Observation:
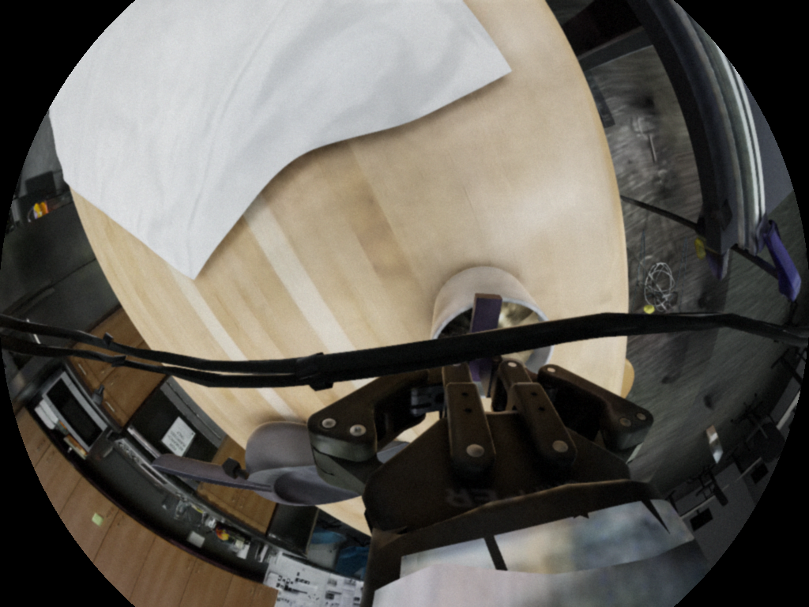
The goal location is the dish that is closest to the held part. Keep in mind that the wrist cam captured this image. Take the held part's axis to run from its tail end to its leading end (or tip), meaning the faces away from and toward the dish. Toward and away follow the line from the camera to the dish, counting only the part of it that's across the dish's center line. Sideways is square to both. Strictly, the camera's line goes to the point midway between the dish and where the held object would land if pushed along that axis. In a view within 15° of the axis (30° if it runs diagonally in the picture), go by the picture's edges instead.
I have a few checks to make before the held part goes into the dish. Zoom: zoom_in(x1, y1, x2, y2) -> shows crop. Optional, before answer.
zoom_in(350, 210, 590, 450)
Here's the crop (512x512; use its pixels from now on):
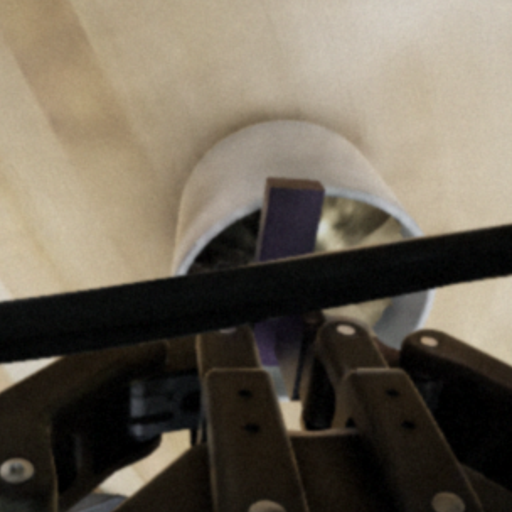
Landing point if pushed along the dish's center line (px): (274, 260)
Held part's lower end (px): (277, 271)
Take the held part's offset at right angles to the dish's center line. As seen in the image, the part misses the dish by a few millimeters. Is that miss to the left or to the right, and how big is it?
To the left, 5 mm
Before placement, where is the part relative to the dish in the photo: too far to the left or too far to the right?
It's too far to the left.
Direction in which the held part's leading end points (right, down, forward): [0.09, -0.37, 0.93]
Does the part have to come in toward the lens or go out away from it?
out
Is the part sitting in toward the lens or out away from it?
in
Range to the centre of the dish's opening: 18.2 cm
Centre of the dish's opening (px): (306, 310)
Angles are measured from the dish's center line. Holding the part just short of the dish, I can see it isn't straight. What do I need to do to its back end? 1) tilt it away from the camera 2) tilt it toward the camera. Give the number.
1
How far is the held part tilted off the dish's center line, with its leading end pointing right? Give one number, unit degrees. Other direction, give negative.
-2
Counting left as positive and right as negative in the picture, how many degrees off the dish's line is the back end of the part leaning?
-2°
